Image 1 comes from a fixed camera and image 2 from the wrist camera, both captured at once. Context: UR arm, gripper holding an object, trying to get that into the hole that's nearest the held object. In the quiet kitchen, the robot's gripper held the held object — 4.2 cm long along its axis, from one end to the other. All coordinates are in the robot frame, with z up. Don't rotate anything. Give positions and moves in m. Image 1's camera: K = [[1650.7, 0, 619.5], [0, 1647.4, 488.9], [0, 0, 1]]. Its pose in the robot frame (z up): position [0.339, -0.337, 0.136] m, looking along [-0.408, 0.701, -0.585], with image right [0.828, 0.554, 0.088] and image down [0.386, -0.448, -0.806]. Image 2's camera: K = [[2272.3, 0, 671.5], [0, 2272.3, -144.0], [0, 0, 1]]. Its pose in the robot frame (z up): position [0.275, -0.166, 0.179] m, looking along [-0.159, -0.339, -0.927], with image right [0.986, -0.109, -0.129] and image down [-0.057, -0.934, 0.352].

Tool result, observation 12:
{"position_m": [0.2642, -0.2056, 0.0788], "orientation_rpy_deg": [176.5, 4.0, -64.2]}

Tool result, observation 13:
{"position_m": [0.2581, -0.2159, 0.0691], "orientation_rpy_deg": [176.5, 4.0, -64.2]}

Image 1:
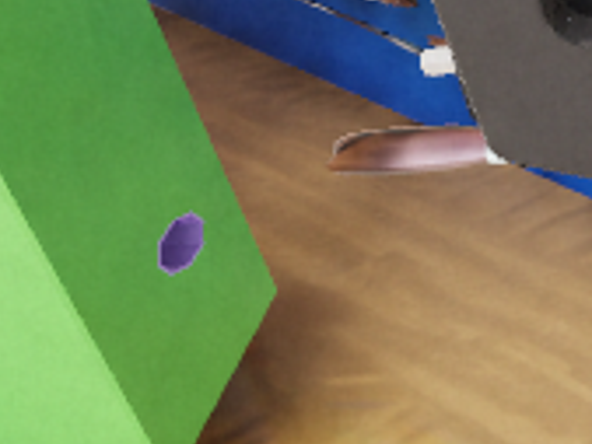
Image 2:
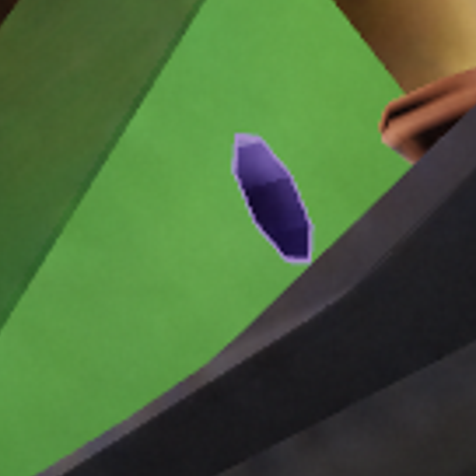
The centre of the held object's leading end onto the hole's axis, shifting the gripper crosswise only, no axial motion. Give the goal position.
[0.2609, -0.2184, 0.0622]
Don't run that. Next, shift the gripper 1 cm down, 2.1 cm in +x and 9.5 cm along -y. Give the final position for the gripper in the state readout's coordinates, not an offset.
[0.2791, -0.3109, 0.0591]
